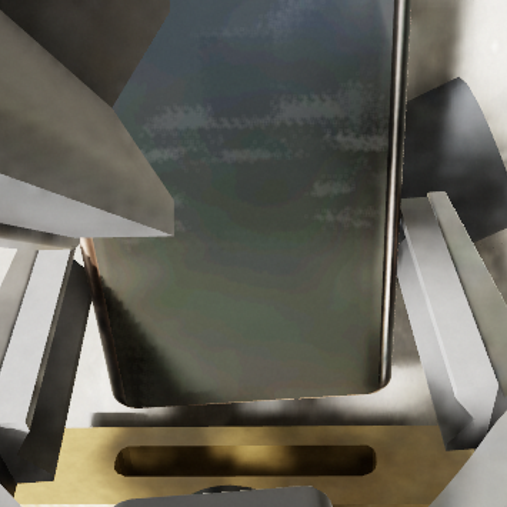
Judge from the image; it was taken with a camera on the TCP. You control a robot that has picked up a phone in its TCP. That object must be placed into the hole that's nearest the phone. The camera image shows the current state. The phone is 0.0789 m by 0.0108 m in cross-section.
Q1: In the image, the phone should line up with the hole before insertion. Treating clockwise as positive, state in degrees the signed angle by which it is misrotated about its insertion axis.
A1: -5°
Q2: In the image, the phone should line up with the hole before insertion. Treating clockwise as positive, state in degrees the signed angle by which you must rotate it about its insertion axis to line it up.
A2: +5°
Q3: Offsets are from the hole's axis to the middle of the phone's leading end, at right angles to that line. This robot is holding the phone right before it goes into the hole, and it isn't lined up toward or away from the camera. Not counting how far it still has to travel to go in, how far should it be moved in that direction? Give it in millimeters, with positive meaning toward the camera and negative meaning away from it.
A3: -2.8 mm
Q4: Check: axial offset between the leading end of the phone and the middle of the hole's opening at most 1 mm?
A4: no
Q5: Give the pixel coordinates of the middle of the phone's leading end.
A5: x=253, y=392
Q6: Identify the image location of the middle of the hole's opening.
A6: x=244, y=460
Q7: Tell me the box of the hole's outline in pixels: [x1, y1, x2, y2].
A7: [114, 445, 375, 476]
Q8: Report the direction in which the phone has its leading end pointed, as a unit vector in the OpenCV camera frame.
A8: [0.04, 0.84, 0.53]
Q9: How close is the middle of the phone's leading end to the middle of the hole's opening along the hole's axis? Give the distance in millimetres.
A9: 28.4 mm
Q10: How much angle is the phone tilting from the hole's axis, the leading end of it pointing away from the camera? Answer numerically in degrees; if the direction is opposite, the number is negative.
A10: 1
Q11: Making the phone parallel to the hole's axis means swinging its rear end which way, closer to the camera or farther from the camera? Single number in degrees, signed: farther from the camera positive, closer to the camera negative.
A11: 1
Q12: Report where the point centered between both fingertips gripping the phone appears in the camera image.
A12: x=240, y=209
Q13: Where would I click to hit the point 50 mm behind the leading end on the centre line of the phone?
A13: x=240, y=235
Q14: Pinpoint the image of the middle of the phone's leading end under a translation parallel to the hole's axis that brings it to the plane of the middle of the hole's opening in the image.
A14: x=259, y=465
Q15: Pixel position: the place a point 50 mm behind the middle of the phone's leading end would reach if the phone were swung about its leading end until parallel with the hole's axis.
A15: x=240, y=234
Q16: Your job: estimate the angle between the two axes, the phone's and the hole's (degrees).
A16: 1°
